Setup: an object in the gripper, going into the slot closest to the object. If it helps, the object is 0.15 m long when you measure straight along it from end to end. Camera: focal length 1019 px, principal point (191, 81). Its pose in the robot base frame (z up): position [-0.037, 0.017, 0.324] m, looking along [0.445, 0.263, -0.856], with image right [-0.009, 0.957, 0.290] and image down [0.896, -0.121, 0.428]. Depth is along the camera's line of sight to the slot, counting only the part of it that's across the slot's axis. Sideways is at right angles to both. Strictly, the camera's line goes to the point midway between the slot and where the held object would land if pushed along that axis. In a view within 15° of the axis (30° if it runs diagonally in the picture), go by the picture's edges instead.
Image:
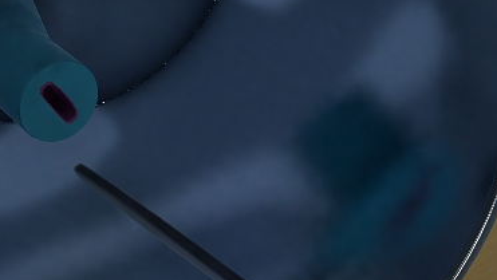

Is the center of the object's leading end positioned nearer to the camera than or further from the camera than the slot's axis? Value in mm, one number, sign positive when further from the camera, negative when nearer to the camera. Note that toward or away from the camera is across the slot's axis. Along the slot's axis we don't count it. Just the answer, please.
+10
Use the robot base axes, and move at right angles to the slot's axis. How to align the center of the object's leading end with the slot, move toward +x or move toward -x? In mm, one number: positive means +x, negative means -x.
-13
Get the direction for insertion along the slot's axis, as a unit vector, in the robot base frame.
[0.00, -0.29, -0.96]
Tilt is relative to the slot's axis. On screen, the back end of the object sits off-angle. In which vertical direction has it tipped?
Up
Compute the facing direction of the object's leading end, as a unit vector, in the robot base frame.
[0.06, -0.33, -0.94]
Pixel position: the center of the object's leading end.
(81, 170)
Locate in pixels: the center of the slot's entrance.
(59, 102)
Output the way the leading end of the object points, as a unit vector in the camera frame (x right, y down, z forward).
[-0.59, -0.31, 0.74]
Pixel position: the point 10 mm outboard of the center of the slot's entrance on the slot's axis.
(80, 119)
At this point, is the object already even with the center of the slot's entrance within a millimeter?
No
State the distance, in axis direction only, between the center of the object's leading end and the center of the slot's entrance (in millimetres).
10
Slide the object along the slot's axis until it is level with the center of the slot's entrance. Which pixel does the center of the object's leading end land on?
(60, 151)
